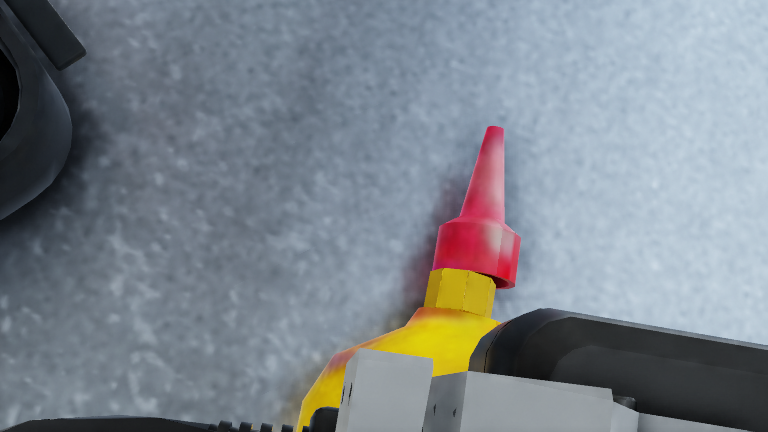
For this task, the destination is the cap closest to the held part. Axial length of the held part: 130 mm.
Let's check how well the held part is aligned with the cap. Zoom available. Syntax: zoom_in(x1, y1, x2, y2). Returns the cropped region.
zoom_in(380, 240, 560, 420)
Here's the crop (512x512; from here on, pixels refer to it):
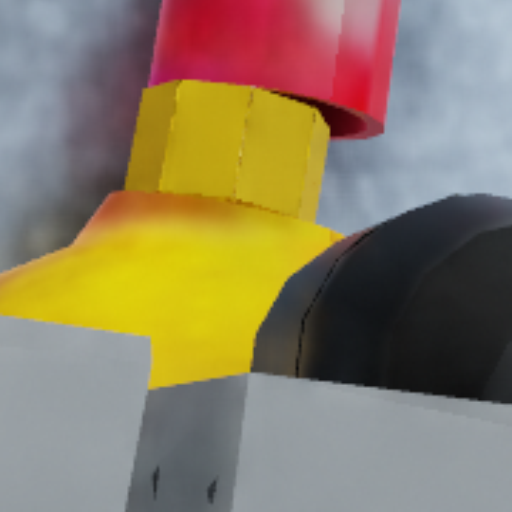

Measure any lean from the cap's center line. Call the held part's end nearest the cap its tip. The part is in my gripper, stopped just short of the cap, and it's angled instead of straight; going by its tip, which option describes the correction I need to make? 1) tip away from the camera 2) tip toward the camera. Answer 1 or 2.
2

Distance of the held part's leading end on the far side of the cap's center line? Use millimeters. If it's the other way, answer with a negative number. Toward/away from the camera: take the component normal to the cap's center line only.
-6

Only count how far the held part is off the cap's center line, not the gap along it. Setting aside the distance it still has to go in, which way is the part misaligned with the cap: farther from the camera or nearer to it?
Nearer

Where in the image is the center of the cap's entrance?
(266, 109)

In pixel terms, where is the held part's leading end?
(236, 109)

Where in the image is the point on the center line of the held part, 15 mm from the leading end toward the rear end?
(204, 291)

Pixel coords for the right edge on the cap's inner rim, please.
(368, 127)

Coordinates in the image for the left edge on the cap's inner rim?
(165, 92)

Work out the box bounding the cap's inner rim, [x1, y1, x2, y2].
[166, 82, 367, 135]

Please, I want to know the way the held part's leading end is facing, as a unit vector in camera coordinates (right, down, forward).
[0.19, -0.93, 0.31]

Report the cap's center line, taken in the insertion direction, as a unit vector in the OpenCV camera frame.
[0.19, -0.95, 0.25]

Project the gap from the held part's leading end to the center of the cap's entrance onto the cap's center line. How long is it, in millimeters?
2 mm

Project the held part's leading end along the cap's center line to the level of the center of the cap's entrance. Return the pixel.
(240, 90)
